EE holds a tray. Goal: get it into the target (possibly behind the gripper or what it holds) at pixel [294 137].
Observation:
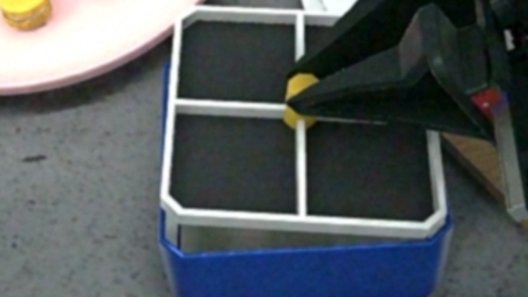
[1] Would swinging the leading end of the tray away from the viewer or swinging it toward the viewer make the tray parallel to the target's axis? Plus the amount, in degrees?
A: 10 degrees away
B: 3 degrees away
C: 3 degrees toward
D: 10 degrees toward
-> C
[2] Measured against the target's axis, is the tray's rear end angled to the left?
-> no
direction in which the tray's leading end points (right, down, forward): [0.03, 0.54, 0.84]
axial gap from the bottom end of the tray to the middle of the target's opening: 12 mm
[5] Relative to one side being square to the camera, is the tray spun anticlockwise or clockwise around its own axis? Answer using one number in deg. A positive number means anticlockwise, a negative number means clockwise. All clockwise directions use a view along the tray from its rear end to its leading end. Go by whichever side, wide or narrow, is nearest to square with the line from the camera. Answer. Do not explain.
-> 9
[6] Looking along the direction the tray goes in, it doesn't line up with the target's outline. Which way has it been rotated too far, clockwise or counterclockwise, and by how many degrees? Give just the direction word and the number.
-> clockwise 3
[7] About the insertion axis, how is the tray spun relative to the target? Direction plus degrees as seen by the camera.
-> CW 3°
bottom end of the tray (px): [298, 120]
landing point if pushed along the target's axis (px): [299, 138]
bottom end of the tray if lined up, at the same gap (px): [294, 119]
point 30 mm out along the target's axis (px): [293, 90]
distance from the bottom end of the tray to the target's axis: 2 mm
